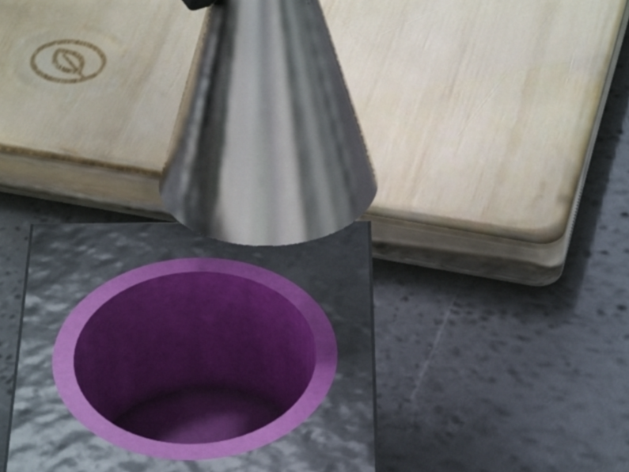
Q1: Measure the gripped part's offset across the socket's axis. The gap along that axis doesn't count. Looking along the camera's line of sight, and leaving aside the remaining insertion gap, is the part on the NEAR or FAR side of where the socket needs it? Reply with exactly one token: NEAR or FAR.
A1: FAR

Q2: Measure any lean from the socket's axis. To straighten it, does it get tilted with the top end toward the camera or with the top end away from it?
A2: Top toward

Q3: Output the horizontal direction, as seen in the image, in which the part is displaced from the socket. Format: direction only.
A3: right
